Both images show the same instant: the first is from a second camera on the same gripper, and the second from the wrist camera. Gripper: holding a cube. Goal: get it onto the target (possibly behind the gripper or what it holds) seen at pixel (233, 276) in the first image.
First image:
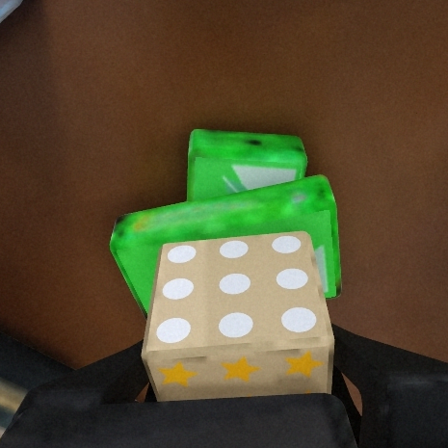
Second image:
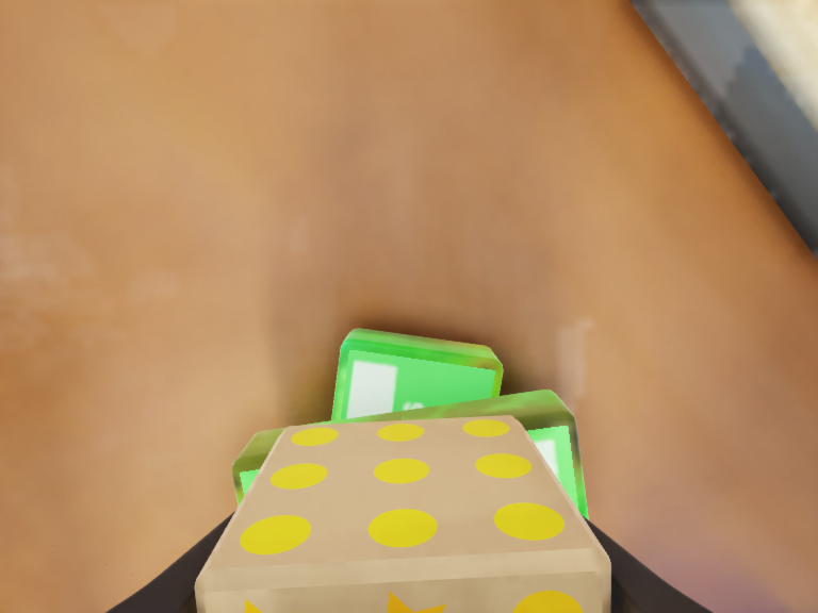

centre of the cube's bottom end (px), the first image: [240, 290]
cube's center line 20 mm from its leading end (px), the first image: [242, 327]
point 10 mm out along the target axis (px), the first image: [234, 293]
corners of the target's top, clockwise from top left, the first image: [110, 248], [334, 205], [341, 299], [151, 333]
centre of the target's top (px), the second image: [415, 530]
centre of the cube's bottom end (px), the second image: [405, 528]
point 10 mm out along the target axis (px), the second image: [416, 555]
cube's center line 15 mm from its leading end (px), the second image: [406, 569]
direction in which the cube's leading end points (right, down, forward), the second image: [-0.02, -0.14, 0.99]
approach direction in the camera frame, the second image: [-0.01, -0.14, 0.99]
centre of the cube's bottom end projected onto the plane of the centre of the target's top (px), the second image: [405, 516]
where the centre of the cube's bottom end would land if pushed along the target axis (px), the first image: [240, 282]
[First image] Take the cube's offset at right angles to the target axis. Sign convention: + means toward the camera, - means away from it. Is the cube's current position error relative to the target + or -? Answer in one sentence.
The error is -.
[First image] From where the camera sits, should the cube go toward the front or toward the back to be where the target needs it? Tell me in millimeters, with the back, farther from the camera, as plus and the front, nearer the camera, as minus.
-3.5 mm
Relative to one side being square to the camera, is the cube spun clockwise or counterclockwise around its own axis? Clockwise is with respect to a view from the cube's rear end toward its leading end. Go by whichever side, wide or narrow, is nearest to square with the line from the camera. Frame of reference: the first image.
counterclockwise
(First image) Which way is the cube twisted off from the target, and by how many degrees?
Clockwise, 6°
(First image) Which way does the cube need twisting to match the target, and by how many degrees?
Counterclockwise, 6°
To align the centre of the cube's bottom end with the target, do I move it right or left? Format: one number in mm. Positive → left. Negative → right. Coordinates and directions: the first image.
2.6
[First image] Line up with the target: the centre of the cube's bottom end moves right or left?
left
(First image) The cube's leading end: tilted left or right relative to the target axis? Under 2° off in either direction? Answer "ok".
ok
